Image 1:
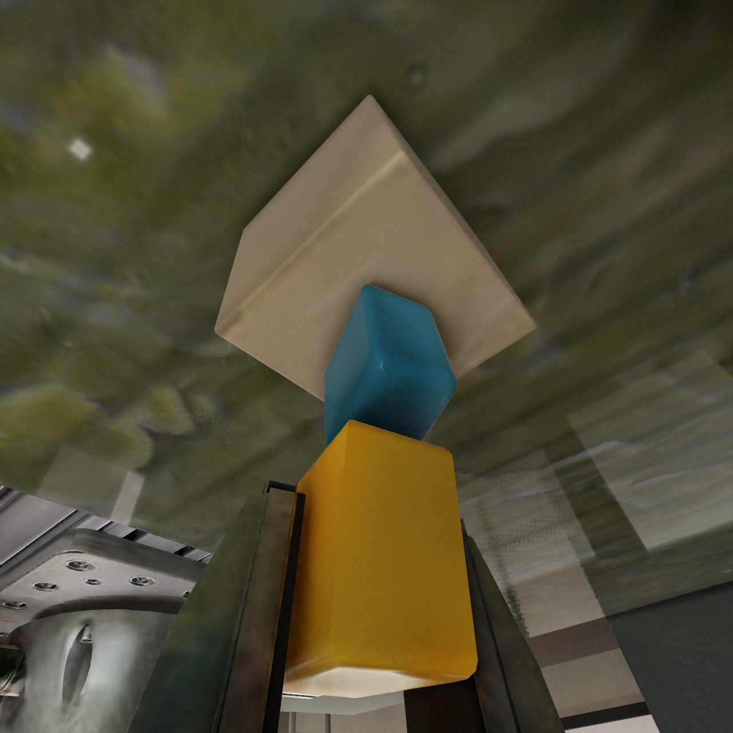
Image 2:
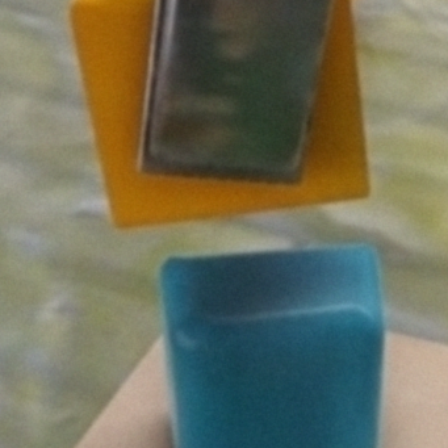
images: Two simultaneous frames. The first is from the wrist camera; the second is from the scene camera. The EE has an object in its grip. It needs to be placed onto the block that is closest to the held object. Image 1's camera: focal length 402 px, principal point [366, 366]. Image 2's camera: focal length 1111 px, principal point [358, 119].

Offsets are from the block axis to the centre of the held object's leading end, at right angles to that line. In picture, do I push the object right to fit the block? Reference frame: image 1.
Yes
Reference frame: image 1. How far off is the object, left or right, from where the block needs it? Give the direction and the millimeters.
8.5 mm left
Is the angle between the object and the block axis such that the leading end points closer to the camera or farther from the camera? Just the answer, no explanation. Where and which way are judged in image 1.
closer
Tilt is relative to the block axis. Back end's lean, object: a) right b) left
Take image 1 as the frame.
b
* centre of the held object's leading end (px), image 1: [357, 473]
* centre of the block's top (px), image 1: [393, 424]
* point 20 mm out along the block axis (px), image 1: [411, 514]
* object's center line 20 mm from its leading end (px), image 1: [350, 591]
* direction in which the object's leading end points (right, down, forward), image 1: [0.04, -0.72, 0.69]
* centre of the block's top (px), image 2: [275, 283]
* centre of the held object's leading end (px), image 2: [245, 185]
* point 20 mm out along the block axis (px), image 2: [273, 156]
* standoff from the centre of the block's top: 0.0109 m
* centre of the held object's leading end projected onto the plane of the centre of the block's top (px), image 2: [247, 251]
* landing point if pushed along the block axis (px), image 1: [353, 428]
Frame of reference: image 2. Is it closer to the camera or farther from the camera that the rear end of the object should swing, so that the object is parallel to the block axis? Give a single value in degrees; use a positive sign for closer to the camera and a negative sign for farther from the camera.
5.7
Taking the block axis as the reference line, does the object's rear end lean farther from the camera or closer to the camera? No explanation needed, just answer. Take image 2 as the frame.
farther
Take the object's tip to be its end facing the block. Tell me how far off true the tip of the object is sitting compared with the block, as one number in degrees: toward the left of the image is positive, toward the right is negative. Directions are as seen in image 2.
-6.5°
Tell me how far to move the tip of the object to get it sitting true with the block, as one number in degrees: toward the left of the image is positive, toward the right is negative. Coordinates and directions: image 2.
6.5°
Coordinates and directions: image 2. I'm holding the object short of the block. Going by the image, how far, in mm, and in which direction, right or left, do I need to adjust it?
3.8 mm, right
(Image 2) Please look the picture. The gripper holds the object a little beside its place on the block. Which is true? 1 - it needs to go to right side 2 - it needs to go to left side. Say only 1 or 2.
1
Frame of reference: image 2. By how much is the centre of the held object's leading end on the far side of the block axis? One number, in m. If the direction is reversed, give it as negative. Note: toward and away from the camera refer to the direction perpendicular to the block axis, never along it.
0.0076
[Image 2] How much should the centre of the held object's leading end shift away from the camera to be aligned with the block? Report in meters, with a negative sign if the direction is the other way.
-0.0076
